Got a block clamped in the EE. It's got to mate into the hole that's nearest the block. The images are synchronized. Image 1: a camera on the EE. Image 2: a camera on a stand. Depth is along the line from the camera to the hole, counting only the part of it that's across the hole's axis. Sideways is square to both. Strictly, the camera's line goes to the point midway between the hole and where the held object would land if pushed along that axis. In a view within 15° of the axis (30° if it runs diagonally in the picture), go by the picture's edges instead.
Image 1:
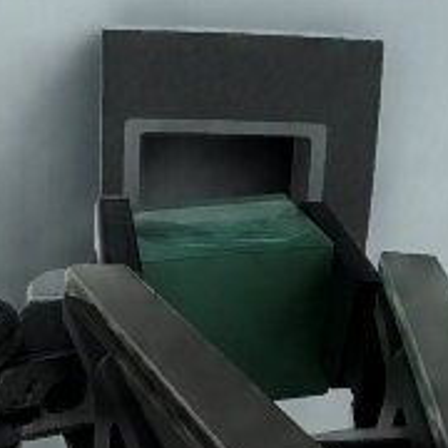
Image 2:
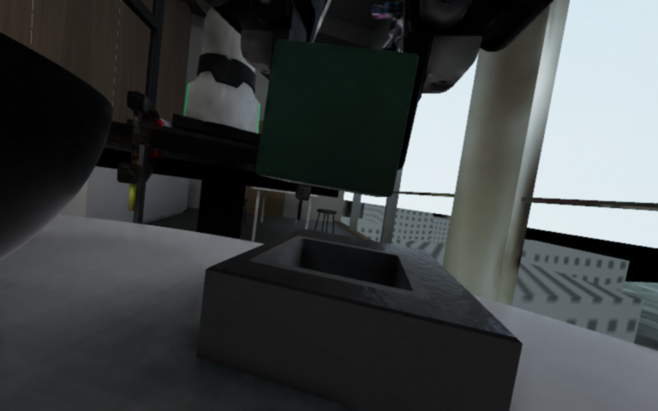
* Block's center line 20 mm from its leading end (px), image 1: [220, 300]
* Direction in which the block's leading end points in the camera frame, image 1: [0.04, -0.28, 0.96]
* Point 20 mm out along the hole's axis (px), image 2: [350, 202]
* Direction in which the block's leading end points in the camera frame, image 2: [-0.17, 0.98, 0.06]
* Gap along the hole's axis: 2.40 cm
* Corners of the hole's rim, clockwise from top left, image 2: [264, 259], [303, 238], [397, 255], [413, 291]
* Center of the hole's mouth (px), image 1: [223, 206]
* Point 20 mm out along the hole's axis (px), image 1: [237, 230]
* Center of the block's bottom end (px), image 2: [327, 187]
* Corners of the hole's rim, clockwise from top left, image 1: [140, 131], [312, 136], [299, 277], [135, 275]

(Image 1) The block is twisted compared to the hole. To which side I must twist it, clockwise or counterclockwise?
Clockwise

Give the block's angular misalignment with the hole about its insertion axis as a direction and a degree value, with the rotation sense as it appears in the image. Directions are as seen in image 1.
anticlockwise 5 deg
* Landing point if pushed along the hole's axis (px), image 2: [317, 258]
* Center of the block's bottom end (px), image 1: [204, 266]
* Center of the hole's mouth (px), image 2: [343, 257]
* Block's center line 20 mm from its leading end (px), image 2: [338, 127]

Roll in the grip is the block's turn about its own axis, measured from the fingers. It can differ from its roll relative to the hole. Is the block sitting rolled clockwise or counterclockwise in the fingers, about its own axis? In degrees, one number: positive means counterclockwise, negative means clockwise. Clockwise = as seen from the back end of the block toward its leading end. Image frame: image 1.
6

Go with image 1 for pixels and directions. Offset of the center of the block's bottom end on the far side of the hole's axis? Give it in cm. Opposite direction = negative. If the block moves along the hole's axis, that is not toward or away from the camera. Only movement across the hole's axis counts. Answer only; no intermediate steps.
0.27

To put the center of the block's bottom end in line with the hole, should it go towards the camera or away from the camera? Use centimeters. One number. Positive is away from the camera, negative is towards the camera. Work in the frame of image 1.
-0.27
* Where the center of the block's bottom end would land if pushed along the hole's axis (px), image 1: [191, 234]
